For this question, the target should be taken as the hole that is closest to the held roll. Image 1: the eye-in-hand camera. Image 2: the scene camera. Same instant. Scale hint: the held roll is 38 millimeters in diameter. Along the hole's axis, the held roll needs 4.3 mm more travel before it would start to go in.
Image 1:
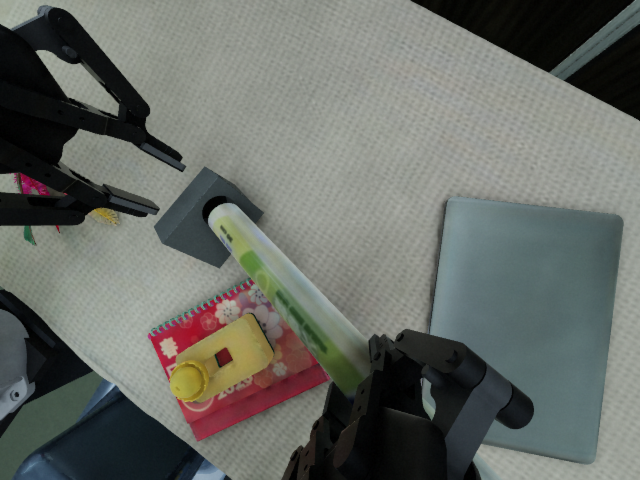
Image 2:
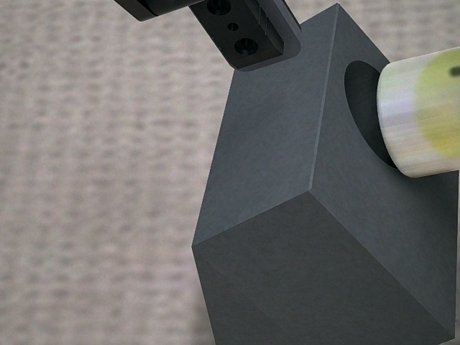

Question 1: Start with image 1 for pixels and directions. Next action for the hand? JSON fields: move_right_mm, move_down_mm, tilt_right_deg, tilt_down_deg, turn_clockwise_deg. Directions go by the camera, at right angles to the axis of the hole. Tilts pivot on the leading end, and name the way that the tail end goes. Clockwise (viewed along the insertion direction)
{"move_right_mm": -1.6, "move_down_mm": -4.6, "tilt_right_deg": -3, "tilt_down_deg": -13, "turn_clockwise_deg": 0}
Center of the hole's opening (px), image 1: (220,212)
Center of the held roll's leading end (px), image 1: (224,216)
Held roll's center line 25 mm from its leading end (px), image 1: (235,229)
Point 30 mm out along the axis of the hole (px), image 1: (231,222)
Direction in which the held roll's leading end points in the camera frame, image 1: [-0.67, -0.59, 0.46]
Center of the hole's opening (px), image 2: (380,114)
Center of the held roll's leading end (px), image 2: (399,121)
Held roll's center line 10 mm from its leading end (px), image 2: (427,115)
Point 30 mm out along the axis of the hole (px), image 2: (459,74)
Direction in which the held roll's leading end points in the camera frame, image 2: [-0.85, 0.17, 0.49]
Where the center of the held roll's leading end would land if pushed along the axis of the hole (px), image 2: (388,126)
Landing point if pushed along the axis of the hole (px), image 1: (222,215)
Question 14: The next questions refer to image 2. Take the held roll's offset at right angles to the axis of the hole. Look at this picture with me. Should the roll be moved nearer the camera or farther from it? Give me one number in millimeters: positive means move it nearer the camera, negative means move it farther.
+1 mm
